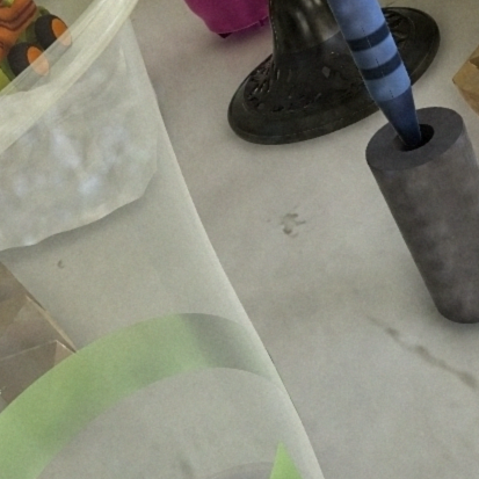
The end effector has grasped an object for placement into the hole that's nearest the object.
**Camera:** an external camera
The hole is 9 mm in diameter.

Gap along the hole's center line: 2.3 mm
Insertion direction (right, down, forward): [0.37, 0.73, 0.57]
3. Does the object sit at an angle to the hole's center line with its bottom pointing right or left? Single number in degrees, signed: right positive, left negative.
+1
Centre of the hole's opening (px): x=413, y=137
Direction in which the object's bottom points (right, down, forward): [0.38, 0.74, 0.55]
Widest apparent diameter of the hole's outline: 44 px
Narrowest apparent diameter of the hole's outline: 23 px
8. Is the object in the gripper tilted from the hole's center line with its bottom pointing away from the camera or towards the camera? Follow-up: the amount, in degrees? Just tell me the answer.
Towards, 1 deg
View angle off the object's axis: 59 deg
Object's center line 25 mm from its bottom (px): x=364, y=30
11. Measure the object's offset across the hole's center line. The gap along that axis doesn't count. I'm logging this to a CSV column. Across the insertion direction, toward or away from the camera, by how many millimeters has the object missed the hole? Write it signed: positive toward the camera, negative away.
5.3
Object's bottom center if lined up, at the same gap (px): x=409, y=128
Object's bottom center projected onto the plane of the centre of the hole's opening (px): x=417, y=150
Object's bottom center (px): x=413, y=141
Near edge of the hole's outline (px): x=417, y=148
